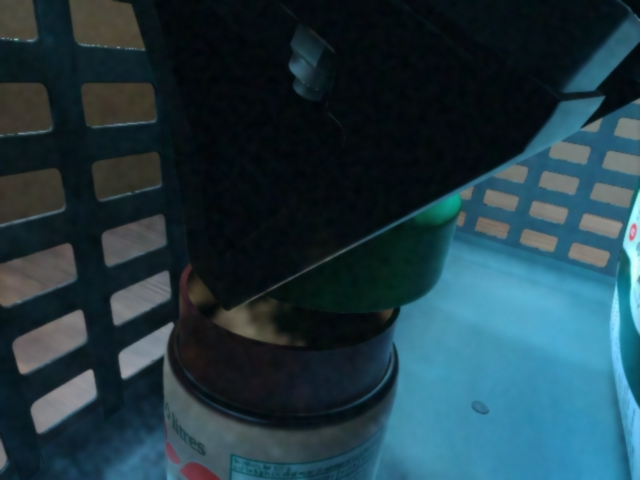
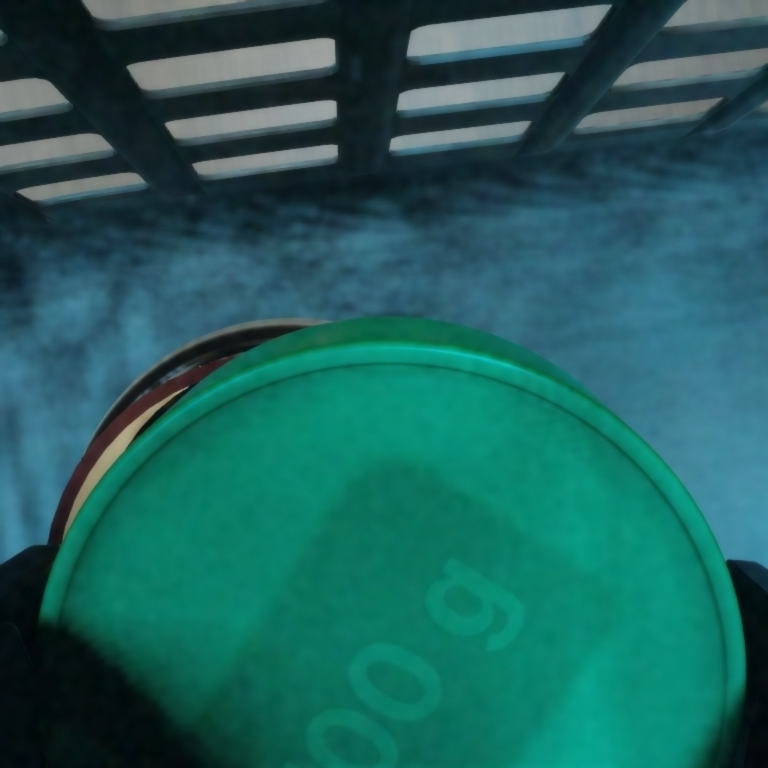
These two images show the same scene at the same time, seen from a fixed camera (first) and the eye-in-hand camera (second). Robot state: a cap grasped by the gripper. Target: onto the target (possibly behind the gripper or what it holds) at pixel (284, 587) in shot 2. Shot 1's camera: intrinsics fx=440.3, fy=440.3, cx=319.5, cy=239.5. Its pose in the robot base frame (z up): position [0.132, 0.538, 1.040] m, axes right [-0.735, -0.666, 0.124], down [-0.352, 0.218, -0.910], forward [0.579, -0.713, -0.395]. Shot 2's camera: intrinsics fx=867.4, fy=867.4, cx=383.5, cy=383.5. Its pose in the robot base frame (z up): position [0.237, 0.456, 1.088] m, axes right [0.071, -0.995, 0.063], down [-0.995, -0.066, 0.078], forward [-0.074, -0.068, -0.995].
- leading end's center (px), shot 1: [324, 237]
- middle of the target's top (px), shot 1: [293, 282]
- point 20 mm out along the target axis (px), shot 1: [301, 213]
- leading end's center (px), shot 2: [388, 609]
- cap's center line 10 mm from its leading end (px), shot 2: [389, 649]
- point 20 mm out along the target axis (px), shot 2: [274, 647]
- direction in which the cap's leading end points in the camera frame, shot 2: [0.00, -0.15, 0.99]
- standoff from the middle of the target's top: 0.0100 m
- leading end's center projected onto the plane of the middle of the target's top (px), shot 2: [383, 583]
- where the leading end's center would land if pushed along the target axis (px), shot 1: [320, 268]
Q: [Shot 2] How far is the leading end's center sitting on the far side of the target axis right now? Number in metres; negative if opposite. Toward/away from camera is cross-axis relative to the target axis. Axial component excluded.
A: -0.0001
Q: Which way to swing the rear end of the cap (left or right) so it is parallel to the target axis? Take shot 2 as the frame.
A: right
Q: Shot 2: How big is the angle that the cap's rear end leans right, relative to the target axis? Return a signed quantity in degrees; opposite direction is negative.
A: -4
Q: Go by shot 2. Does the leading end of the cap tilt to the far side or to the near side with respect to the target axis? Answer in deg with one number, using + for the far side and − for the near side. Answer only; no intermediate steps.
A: -4
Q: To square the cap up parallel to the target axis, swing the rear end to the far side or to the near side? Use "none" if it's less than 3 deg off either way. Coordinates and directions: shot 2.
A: near side
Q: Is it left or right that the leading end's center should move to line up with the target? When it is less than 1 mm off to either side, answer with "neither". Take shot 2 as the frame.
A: left
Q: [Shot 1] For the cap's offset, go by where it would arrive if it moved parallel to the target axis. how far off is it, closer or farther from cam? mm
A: farther, 10.2 mm
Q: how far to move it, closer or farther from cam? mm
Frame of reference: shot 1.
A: closer, 10.2 mm
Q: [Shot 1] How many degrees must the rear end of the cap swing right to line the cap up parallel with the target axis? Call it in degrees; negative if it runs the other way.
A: -1
